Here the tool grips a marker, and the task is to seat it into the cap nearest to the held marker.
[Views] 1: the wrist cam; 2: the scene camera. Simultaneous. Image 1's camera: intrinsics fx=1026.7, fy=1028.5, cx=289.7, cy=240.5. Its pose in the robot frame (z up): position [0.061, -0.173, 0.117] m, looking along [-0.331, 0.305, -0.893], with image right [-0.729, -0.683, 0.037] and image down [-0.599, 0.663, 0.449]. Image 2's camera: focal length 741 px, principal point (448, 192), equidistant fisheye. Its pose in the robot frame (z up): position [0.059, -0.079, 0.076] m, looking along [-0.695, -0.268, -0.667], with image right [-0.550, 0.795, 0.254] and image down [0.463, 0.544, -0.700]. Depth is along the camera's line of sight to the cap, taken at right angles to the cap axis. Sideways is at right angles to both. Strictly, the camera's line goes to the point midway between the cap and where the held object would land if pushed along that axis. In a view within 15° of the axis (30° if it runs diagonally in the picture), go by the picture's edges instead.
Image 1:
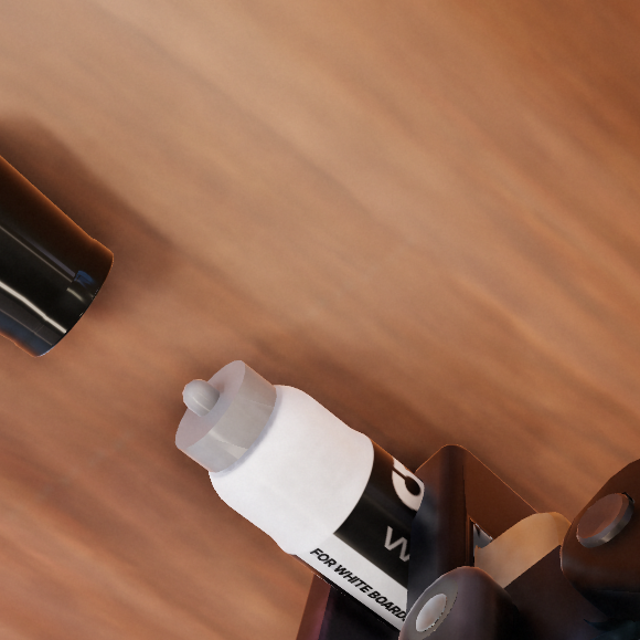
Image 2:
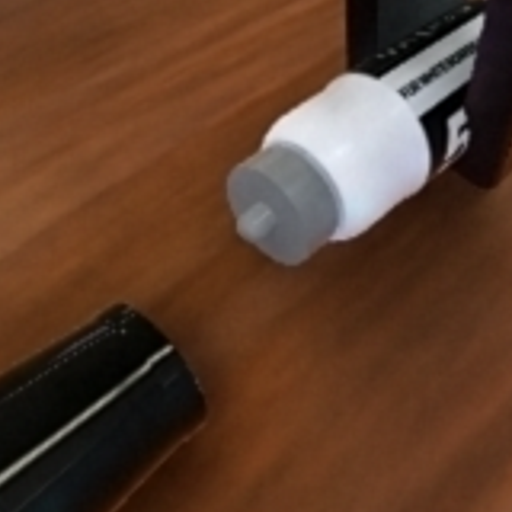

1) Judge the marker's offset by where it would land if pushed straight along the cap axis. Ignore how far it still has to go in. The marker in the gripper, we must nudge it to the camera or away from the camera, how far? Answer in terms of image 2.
Away from the camera, 3.5 mm.
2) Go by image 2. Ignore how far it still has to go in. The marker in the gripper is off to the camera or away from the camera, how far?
To the camera, 3.5 mm.
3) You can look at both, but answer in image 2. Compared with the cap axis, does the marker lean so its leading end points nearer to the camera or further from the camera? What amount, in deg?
Further, 3.0°
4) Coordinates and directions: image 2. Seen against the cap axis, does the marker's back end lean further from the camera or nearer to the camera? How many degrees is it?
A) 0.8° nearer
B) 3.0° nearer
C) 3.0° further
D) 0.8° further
B
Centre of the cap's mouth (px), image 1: (73, 304)
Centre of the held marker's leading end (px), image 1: (186, 385)
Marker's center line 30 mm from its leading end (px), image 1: (364, 522)
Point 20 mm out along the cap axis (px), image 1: (199, 395)
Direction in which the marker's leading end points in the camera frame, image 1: [-0.73, -0.62, -0.28]
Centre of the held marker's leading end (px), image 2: (242, 235)
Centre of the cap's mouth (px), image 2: (157, 364)
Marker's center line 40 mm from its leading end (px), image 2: (449, 82)
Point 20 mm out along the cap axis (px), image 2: (286, 264)
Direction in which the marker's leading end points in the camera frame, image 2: [-0.56, 0.50, -0.66]
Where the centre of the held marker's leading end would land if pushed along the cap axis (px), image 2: (132, 312)
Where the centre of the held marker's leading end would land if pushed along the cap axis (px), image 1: (83, 311)
